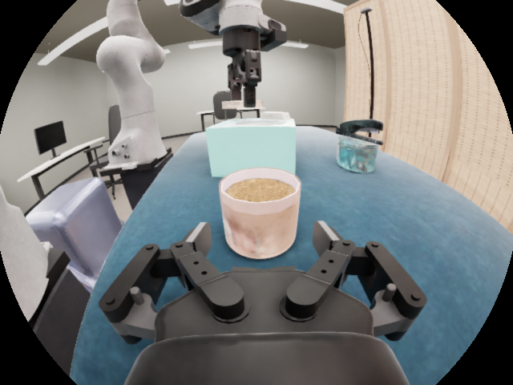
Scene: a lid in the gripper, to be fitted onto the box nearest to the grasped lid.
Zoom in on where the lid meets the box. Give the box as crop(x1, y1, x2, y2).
crop(120, 10, 340, 230)
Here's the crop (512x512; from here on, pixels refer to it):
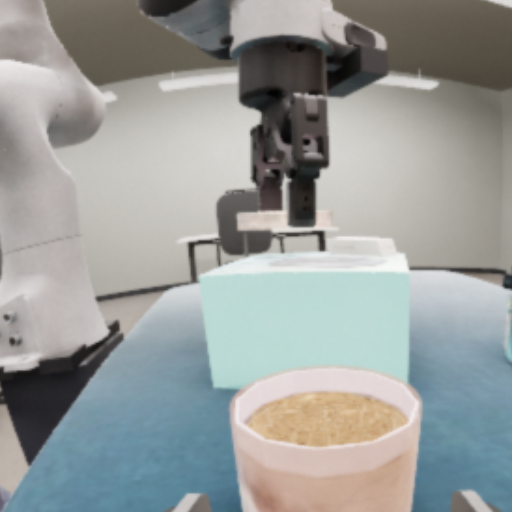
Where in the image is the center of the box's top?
(316, 258)
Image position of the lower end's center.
(285, 227)
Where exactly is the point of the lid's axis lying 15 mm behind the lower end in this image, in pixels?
(284, 211)
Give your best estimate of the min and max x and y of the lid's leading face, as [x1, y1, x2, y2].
[237, 226, 332, 230]
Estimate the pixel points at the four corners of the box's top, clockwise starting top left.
(197, 274), (258, 253), (404, 252), (409, 270)
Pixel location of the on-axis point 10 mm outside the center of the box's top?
(316, 248)
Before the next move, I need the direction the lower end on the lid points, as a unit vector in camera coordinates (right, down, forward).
[0.01, 0.88, 0.47]
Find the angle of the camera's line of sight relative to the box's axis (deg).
84°
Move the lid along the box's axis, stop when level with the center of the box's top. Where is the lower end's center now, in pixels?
(286, 261)
